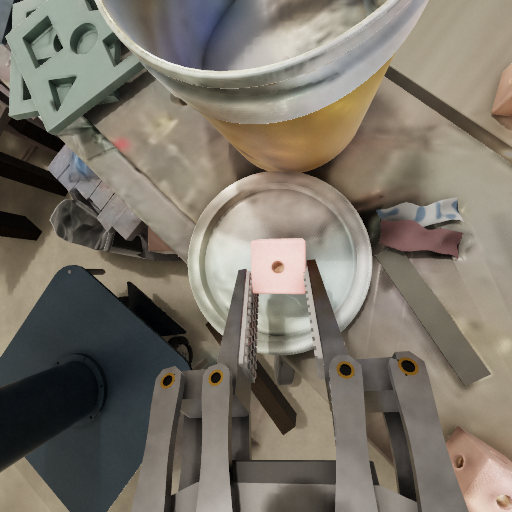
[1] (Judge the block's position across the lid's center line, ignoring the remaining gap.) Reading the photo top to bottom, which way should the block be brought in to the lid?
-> Toward the top
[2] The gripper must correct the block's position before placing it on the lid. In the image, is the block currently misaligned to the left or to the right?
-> To the right
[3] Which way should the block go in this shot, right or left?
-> It should go left.
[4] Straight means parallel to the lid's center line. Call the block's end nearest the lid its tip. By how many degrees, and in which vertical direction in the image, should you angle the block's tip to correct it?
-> 9.7° down
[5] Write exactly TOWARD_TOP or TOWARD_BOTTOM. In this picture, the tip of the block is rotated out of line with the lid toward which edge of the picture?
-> TOWARD_TOP
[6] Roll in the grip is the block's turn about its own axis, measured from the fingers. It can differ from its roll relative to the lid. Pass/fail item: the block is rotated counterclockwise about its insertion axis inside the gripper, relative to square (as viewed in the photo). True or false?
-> False
